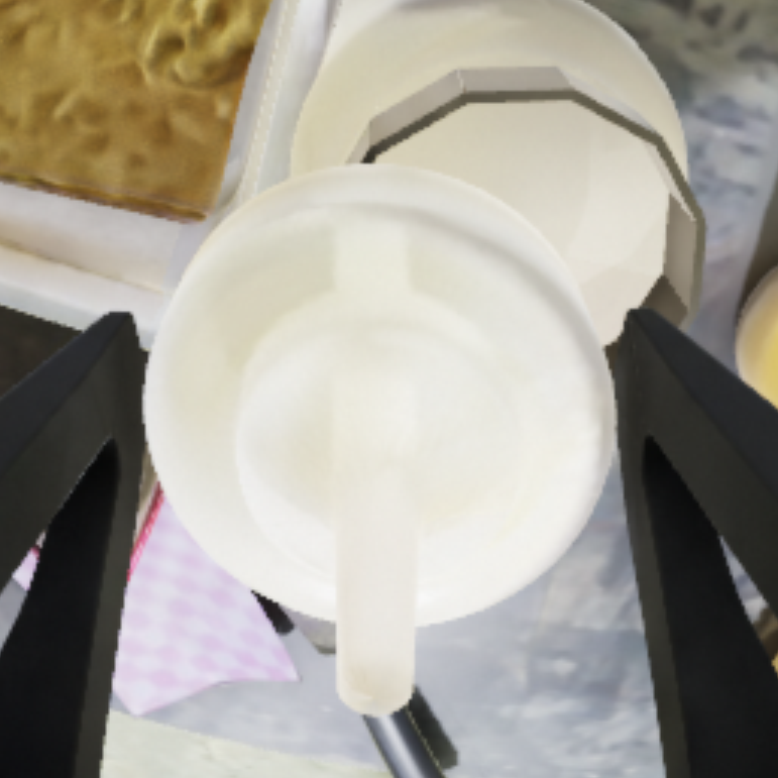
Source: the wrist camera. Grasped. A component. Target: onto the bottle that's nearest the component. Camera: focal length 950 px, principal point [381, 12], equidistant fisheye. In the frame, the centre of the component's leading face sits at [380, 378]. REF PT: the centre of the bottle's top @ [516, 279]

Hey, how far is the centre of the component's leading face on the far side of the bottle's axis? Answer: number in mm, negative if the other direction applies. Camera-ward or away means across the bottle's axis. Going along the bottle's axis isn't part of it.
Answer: +9.1
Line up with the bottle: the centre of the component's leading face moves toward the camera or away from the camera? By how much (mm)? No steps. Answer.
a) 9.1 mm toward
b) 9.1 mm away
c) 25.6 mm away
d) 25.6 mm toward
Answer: a
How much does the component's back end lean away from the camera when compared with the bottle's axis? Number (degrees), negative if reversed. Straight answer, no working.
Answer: -3
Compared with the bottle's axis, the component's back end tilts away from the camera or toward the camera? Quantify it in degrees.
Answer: 3° toward
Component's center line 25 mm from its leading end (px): [377, 491]
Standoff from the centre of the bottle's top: 4.7 mm
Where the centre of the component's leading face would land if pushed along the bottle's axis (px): [380, 360]
